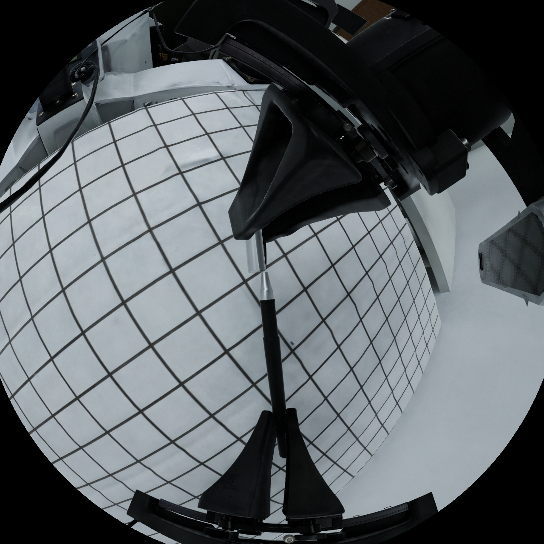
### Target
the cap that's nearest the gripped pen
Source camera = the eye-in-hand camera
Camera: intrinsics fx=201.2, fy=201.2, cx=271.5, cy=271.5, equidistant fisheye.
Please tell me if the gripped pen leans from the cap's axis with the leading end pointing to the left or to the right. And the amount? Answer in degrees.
right, 0.3°
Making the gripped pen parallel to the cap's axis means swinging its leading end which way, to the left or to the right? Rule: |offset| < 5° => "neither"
neither
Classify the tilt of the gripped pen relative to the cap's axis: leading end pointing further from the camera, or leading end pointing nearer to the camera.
nearer
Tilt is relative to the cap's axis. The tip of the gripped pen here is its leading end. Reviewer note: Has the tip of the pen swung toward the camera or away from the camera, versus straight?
The tip has swung 4.4° toward the camera.
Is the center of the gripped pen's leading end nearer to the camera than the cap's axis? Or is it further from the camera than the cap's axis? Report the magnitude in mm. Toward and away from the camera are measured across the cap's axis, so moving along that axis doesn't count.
Hard to tell from this view: somewhere between 10 mm nearer and 6 mm further. I'd look again from closer, or from another side.
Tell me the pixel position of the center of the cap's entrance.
(256, 271)
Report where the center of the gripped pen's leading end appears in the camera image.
(264, 272)
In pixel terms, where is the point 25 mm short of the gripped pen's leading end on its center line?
(269, 316)
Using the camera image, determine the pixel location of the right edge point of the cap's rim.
(265, 270)
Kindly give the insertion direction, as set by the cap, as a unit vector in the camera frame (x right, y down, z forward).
[-0.11, -0.98, 0.13]
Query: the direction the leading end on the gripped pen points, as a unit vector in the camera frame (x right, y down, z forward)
[-0.10, -0.99, 0.06]
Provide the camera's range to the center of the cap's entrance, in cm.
10.9 cm
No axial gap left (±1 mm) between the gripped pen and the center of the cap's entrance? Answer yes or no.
yes
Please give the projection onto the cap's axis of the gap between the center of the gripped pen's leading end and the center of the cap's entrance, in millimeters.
0 mm
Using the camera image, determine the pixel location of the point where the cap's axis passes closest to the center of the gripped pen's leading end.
(257, 272)
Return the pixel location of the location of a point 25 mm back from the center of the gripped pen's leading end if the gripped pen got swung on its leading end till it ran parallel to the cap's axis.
(269, 317)
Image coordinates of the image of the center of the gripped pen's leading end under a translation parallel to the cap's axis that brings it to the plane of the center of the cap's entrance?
(264, 271)
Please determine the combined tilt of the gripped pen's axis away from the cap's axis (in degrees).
4.4°
